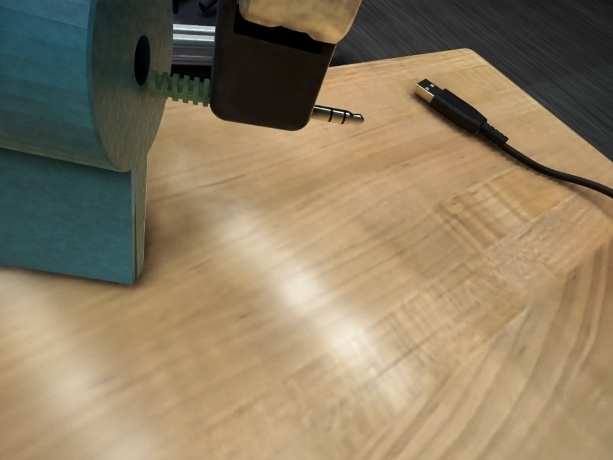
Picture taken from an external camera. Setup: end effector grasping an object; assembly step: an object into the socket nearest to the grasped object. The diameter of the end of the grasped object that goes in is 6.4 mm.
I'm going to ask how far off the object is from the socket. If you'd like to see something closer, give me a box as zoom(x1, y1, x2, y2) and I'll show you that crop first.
zoom(110, 0, 260, 150)
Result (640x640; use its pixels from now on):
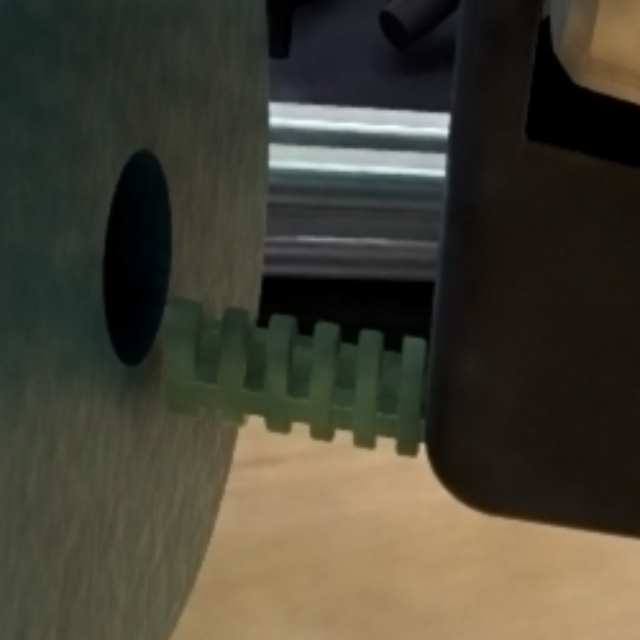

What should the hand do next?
Swing the object's tail end 3.8° down in the image and 8.3° towards the camera, pivoting on its leading end. Shift the object 4.0 mm up in the image and 2.4 mm towards the camera. Then slide it straight in.

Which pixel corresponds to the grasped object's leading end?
(170, 355)

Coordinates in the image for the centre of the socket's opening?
(139, 260)

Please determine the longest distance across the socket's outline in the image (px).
218

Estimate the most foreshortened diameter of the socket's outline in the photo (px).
68

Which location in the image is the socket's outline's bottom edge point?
(129, 366)

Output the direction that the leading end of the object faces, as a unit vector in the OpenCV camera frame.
[-0.96, -0.08, -0.28]

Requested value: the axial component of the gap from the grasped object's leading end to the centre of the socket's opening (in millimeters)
1.2

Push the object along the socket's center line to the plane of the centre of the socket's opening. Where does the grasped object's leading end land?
(146, 349)

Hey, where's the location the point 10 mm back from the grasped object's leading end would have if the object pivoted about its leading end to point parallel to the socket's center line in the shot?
(369, 404)
